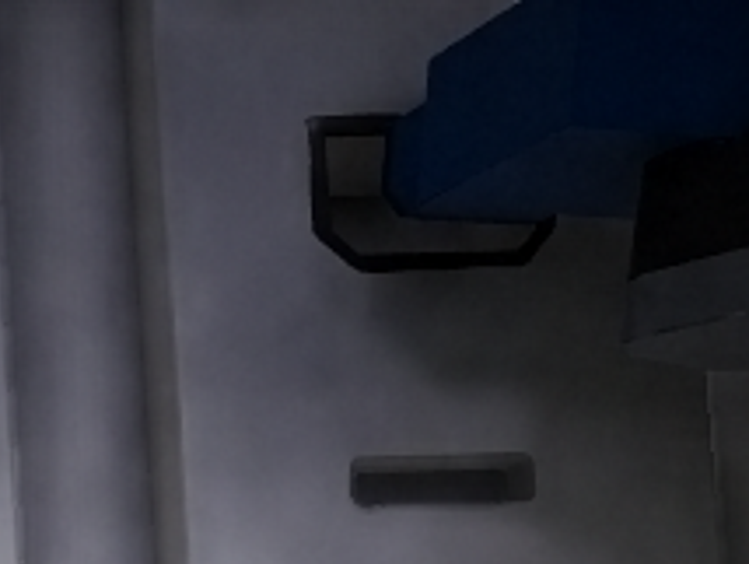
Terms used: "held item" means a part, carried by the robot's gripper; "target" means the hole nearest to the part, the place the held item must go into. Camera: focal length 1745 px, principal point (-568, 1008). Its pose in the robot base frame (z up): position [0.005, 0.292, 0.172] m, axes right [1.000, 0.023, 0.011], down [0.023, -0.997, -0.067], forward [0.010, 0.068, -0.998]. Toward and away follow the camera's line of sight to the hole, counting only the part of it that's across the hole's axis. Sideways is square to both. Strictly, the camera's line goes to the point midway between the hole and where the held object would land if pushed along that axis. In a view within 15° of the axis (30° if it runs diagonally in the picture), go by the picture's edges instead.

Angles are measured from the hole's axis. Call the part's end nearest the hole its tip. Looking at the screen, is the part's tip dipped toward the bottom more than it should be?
No

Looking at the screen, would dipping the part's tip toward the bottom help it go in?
Yes

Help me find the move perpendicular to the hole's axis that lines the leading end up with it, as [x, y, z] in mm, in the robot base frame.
[-0.5, 1.2, 0.0]

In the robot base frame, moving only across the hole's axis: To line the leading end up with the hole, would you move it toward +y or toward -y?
+y

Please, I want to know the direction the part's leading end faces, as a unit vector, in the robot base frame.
[-0.08, 0.18, -0.98]

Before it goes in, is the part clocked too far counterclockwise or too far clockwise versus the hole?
clockwise

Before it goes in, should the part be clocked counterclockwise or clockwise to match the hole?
counterclockwise

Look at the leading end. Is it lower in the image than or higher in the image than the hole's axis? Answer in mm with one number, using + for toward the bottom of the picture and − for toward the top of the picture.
+1.2
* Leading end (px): (468, 176)
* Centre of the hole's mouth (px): (433, 191)
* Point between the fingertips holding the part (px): (678, 113)
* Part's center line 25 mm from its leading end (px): (689, 61)
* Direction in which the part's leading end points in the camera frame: [-0.09, -0.12, 0.99]
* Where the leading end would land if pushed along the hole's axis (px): (439, 203)
